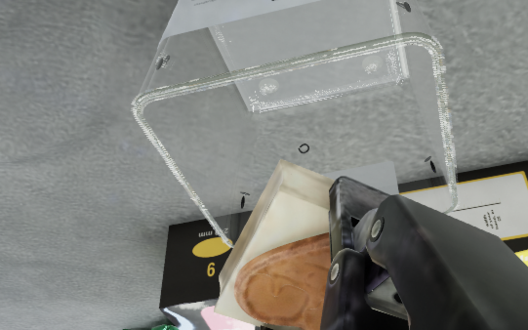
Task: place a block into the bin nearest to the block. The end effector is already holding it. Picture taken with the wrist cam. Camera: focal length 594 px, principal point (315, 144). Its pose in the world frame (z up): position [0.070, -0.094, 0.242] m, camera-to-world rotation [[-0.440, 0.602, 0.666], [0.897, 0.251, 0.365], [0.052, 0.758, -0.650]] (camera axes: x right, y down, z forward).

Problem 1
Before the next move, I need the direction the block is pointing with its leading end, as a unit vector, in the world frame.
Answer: [0.30, 0.16, -0.94]

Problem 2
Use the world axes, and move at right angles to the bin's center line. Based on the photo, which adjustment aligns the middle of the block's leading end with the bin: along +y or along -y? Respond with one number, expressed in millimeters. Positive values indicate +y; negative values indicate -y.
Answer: -0.4

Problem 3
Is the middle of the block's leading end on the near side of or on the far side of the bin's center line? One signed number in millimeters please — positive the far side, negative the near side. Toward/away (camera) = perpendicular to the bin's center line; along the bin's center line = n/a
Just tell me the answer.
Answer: 1.1

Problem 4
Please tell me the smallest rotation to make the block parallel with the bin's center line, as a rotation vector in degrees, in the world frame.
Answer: [-10, 18, 0]

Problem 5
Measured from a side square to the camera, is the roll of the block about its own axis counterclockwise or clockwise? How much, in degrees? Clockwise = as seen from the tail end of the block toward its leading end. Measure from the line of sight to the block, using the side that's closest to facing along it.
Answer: clockwise, 29°

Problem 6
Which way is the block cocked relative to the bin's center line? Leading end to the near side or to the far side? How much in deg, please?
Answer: far side, 20°

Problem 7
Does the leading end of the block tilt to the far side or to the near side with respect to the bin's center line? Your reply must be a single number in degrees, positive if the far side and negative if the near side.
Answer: 20

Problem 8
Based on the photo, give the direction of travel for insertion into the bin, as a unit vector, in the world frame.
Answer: [0.00, 0.00, -1.00]
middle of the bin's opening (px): (314, 165)
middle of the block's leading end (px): (318, 245)
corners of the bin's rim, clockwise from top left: (133, 105), (430, 38), (453, 212), (236, 251)
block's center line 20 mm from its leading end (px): (321, 287)
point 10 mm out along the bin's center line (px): (315, 187)
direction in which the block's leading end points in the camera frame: [-0.04, -0.49, 0.87]

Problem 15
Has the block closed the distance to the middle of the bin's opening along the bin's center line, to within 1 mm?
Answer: no
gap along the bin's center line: 32.7 mm
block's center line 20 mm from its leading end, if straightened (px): (322, 301)
